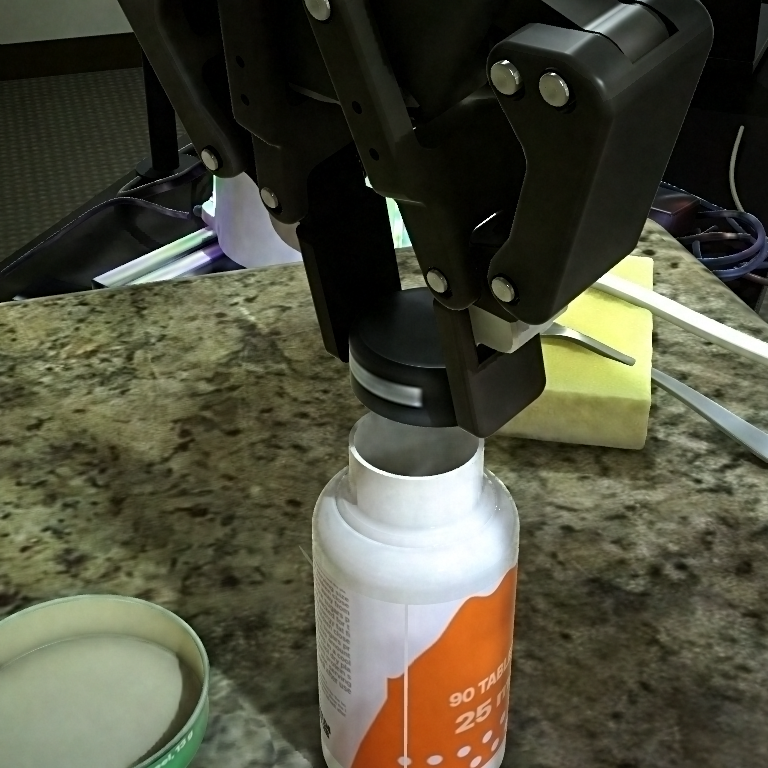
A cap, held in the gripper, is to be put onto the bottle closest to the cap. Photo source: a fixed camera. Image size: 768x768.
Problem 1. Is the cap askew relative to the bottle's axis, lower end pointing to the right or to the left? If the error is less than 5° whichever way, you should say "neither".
neither

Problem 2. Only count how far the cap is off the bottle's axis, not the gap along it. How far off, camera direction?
4.6 mm too far from the camera.

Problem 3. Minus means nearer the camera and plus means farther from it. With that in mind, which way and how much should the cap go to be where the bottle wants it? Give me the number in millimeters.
-4.6 mm
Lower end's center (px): (437,379)
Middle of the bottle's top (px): (416,439)
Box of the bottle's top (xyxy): [349, 401, 484, 479]
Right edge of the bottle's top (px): (485,440)
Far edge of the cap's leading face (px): (437,334)
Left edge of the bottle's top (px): (347,437)
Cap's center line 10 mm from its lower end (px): (437,341)
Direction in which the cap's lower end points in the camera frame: [0.02, 0.84, 0.54]
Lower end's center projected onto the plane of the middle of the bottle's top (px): (436,428)
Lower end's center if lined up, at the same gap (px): (416,389)
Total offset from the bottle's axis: 6.6 mm
